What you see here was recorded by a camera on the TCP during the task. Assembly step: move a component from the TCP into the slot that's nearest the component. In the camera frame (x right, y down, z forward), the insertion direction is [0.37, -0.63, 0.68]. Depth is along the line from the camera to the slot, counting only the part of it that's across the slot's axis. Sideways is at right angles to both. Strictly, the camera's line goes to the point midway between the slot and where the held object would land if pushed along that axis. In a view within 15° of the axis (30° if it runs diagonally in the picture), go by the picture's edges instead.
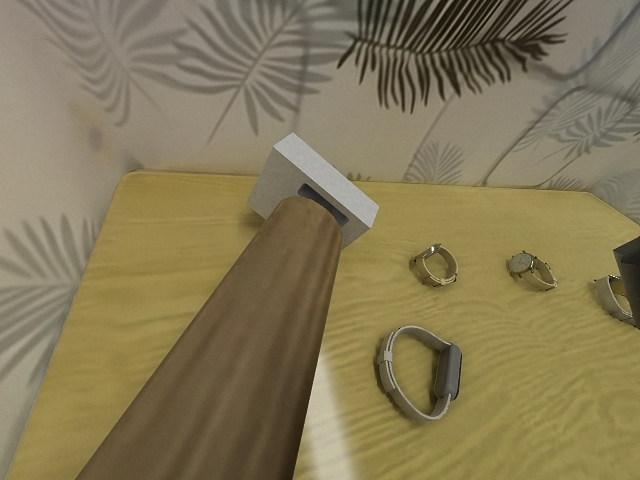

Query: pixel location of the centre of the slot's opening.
(323, 206)

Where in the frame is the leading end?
(316, 210)

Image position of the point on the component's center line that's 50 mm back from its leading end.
(297, 252)

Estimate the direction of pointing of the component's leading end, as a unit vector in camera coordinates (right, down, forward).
[0.20, -0.58, 0.79]

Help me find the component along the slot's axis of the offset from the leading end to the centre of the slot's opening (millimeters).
26.5 mm

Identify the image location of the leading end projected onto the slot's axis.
(311, 223)

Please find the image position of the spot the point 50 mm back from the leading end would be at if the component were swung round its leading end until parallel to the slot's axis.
(284, 255)

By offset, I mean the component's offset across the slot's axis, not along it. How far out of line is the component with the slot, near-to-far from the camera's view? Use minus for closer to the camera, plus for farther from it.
-14.8 mm

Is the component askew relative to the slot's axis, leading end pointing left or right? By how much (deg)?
left, 6°

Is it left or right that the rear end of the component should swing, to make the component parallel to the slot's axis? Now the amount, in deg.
left, 6°

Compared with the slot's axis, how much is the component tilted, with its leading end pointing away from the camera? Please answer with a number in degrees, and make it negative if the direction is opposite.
+10

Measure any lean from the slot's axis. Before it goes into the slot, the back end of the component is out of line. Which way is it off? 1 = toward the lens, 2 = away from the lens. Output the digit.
1

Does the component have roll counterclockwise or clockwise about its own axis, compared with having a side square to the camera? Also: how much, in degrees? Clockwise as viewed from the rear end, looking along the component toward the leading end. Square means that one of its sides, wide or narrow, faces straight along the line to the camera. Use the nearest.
clockwise, 12°
